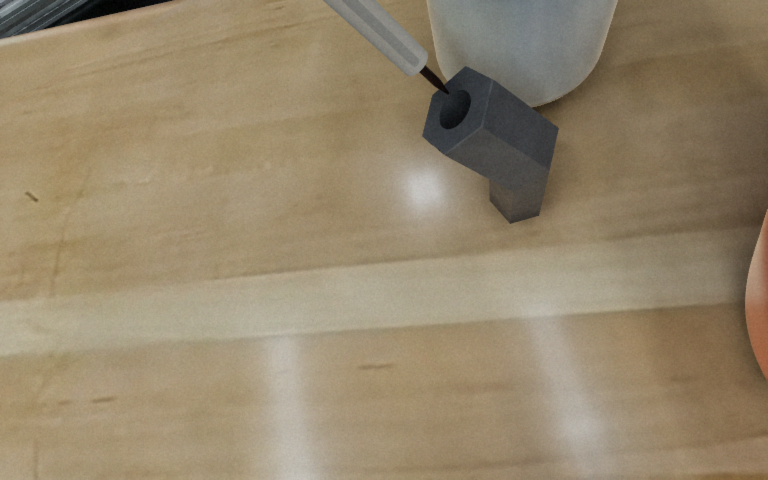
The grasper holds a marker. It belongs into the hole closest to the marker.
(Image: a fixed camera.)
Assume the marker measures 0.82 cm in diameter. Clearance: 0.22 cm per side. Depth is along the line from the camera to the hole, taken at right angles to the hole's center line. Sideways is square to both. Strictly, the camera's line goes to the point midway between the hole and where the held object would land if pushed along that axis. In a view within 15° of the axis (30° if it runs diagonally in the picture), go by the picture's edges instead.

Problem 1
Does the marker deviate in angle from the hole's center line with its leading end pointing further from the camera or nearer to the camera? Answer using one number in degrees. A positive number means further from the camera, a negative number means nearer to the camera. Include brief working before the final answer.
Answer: If it were straight, the marker would be seen about 54° from end-on
It's seen about 50° from end-on
Its tail end leans 54 - 50 = 4° nearer to the camera, so its leading end points further from the camera
Answer: 4
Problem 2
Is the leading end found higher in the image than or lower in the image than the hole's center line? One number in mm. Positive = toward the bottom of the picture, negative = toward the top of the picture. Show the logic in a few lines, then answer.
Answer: Leading end at [448, 93], hole at [454, 109]
Gap along the axis ≈ 3.4 mm
Pushed straight in, it lands at [455, 98]
Its miss has a component of 10.1 px toward the top of the picture
Scale that way ≈ 3.48 px/mm
Offset = 10.1 / 3.48 = 2.9 mm
Answer: -2.9
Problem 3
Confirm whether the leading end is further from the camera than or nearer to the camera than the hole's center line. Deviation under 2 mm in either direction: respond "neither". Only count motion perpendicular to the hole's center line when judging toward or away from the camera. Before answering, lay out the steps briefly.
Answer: Leading end at [448, 93], hole at [454, 109]
Gap along the axis ≈ 3.4 mm
Pushed straight in, it lands at [455, 98]
Its miss has a component of 5.1 px further from the camera
Scale that way ≈ 2.0 px/mm
Offset = 5.1 / 2.0 = 2.6 mm
Answer: further
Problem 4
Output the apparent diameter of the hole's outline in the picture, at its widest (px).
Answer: 44
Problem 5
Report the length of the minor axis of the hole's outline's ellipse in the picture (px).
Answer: 25
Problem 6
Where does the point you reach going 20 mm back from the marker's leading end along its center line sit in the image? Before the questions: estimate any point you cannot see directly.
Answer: [406, 54]
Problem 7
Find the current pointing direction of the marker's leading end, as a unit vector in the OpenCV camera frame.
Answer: [0.65, 0.31, 0.69]
